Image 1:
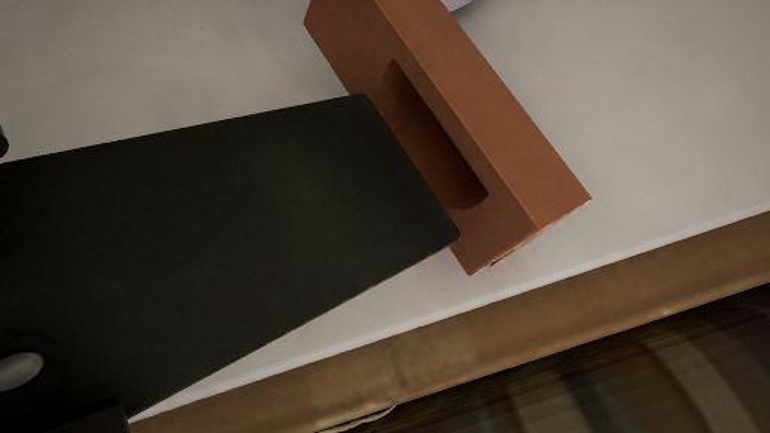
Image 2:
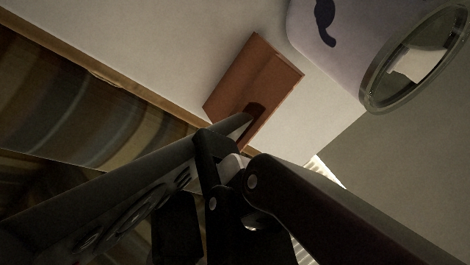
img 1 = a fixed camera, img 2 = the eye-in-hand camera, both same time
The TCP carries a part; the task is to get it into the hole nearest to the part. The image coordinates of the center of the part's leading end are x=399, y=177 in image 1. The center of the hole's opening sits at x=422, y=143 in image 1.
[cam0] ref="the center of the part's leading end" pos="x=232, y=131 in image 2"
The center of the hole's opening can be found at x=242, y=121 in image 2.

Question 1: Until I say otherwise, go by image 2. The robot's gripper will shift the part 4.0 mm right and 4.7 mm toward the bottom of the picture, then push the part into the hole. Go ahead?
No. That move goes the wrong way. Move the part 4.0 mm right and 4.7 mm toward the top of the picture. Then slide it straight in.
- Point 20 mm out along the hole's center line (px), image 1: x=356, y=162
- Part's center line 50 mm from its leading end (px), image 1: x=161, y=264
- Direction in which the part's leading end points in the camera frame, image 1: [0.75, -0.32, 0.59]
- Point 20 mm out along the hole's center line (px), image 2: x=233, y=127
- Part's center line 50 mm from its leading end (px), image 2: x=200, y=150
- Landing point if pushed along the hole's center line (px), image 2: x=237, y=127
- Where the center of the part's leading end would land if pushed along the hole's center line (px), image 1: x=435, y=165
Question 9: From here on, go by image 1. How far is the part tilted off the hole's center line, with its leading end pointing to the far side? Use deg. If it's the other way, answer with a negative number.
-1
